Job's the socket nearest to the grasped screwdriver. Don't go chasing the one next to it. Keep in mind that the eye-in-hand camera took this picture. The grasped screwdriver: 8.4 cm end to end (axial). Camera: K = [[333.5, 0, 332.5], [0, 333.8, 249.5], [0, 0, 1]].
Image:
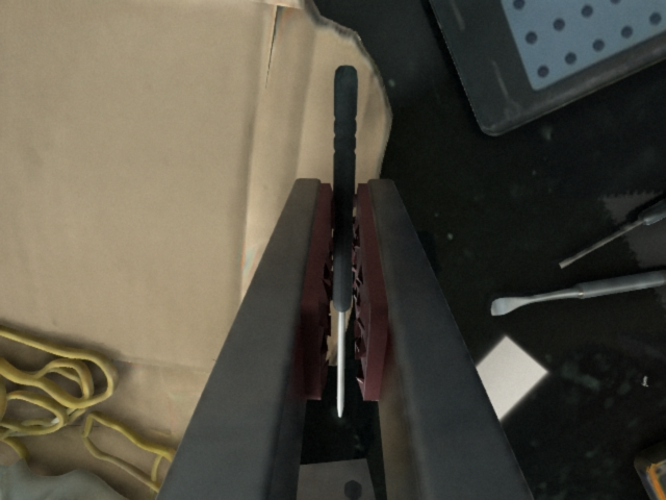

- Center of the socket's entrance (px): [353, 489]
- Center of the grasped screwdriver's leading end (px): [340, 415]
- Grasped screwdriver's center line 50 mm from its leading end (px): [342, 236]
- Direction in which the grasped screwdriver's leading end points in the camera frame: [0.00, 0.95, 0.30]
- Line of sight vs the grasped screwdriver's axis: 45.9°
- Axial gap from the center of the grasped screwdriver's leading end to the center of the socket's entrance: 25 mm
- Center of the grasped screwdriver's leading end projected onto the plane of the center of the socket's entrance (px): [334, 473]
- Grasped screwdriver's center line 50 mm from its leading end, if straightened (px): [355, 246]
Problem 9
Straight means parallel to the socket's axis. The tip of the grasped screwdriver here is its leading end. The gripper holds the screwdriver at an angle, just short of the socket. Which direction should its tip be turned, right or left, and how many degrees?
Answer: Left, 3.8 degrees
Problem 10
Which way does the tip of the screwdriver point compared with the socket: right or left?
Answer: Right
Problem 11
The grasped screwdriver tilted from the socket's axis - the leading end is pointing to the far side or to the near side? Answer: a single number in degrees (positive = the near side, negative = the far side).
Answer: 6.3
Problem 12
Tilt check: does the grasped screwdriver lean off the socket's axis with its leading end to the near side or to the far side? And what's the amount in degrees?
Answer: Near side, 6.3°
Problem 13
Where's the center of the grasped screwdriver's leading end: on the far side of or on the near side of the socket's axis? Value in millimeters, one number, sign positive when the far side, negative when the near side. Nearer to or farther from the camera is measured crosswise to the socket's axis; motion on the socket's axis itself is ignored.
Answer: 4
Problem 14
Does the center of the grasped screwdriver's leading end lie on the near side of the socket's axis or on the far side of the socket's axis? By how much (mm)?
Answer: Far side, 4 mm
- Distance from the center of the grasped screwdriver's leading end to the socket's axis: 7 mm
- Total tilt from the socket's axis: 7.4°
